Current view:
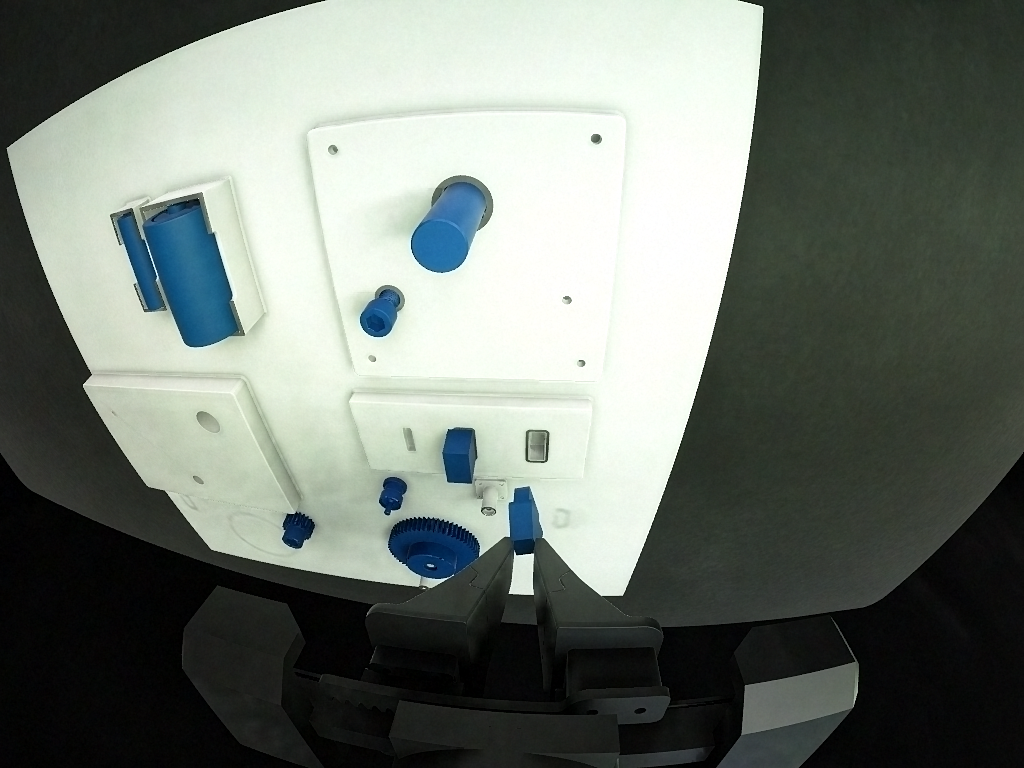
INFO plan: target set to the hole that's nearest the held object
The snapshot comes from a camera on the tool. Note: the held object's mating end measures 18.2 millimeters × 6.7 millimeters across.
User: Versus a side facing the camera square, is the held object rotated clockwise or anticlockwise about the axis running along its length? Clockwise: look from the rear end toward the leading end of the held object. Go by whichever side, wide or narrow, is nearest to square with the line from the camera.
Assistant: anticlockwise

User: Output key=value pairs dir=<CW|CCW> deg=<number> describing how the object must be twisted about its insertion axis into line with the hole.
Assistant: dir=CW deg=15

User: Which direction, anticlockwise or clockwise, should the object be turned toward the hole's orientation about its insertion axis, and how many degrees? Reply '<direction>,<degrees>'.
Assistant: clockwise,15

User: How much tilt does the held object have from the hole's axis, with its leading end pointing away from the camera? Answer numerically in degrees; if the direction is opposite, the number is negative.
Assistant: 8

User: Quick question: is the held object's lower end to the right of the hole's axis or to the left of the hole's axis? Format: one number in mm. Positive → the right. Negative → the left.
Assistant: -4

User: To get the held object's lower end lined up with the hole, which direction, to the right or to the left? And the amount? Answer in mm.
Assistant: right, 4 mm

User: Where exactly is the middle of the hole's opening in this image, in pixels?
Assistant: [537, 446]

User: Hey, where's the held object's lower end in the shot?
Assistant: [527, 501]

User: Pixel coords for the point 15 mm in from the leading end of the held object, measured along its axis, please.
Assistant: [525, 527]

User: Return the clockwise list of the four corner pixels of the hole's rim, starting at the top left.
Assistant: [529, 432], [545, 432], [544, 460], [529, 460]

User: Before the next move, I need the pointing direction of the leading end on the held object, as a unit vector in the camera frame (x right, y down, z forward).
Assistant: [0.06, -0.51, 0.86]

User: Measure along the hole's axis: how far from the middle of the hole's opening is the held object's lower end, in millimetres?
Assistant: 34 mm

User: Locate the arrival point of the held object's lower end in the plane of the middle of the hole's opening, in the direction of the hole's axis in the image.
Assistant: [529, 446]

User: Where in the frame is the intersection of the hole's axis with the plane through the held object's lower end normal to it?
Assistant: [535, 501]

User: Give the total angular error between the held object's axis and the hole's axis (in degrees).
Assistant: 8°
